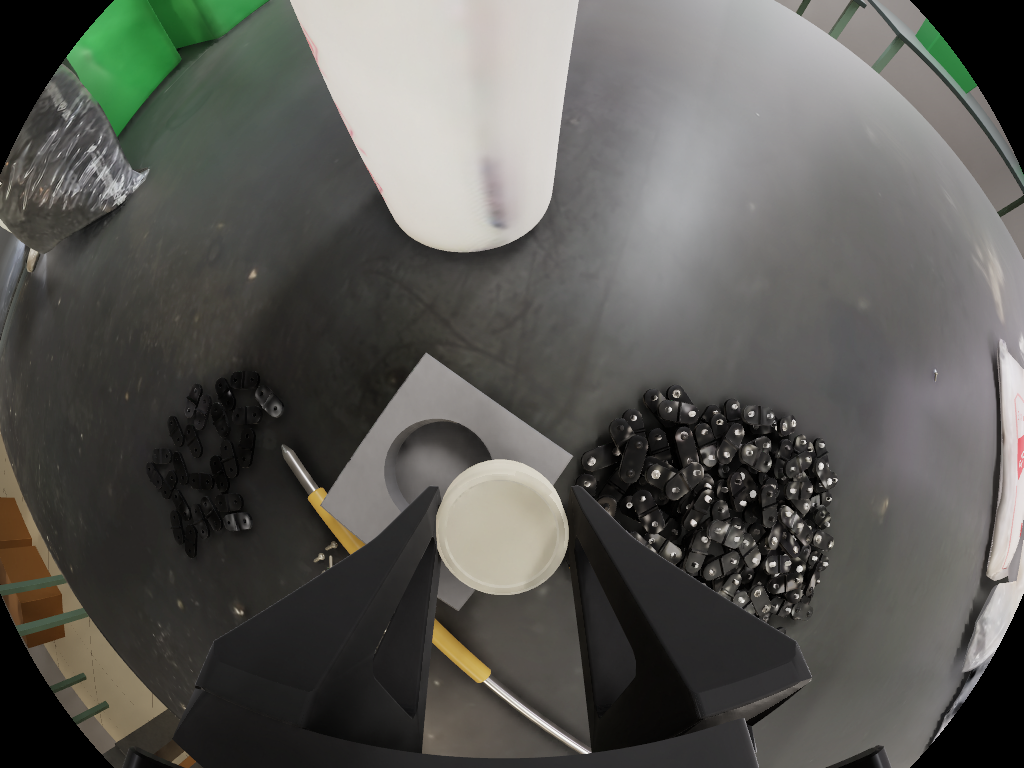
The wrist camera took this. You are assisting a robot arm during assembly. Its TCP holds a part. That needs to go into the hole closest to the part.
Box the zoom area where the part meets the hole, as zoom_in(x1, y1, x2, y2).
zoom_in(320, 310, 740, 730)
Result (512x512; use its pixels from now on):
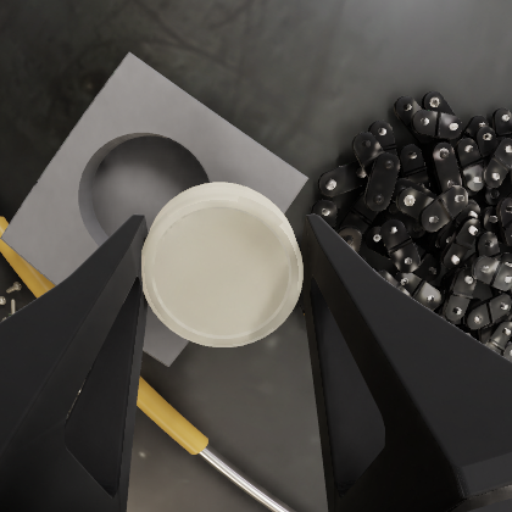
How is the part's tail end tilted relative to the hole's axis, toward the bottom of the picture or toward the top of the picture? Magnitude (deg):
down, 1 deg
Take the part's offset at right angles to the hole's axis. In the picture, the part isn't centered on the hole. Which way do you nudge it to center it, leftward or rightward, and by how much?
Leftward, 25.1 mm
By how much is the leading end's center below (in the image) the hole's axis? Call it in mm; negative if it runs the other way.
12.8
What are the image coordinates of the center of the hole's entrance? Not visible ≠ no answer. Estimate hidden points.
(144, 200)
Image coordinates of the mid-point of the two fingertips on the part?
(225, 235)
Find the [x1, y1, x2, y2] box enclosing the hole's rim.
[78, 132, 213, 267]
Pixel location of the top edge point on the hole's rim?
(144, 131)
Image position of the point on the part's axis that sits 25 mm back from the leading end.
(220, 275)
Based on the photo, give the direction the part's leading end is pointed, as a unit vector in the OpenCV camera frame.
[-0.01, 0.15, 0.99]
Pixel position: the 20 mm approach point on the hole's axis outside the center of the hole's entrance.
(130, 205)
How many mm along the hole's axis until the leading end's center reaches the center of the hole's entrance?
Hard to tell when looking along the axis: about 9 to 25 mm. A look from the side would help.
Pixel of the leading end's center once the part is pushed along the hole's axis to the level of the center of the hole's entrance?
(223, 241)
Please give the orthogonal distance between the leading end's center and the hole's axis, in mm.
28.1 mm
